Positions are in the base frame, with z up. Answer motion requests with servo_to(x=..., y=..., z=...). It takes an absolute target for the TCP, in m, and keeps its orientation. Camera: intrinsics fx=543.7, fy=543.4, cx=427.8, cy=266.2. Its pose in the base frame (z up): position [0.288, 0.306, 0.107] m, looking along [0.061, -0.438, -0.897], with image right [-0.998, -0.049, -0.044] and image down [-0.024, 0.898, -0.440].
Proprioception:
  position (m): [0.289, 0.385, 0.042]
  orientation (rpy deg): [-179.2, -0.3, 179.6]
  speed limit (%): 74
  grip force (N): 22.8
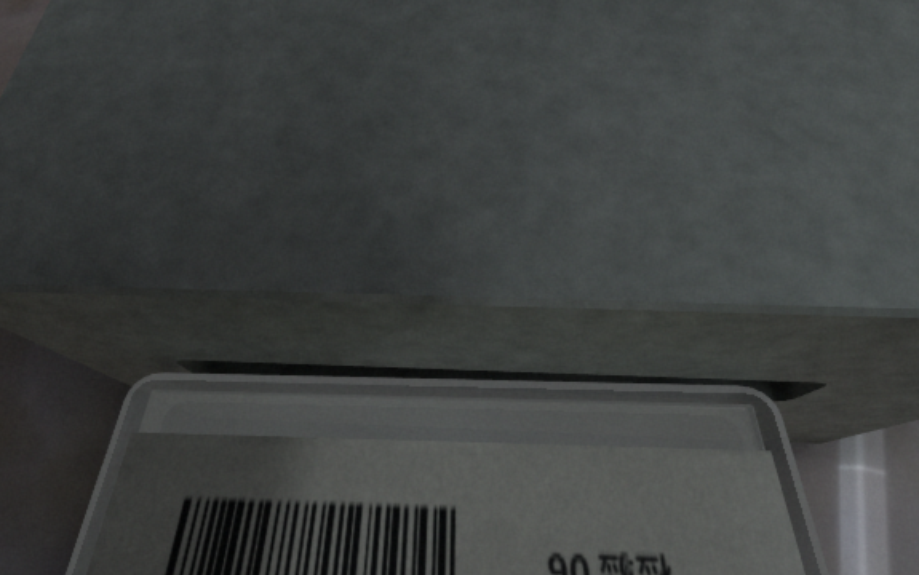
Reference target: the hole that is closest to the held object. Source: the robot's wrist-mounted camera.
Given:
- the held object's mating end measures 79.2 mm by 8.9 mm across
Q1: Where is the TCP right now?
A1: [0.289, 0.385, 0.042]
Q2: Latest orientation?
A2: [-179.2, -0.3, 179.6]
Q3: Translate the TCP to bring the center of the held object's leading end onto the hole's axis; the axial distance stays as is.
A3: servo_to(x=0.283, y=0.385, z=0.041)
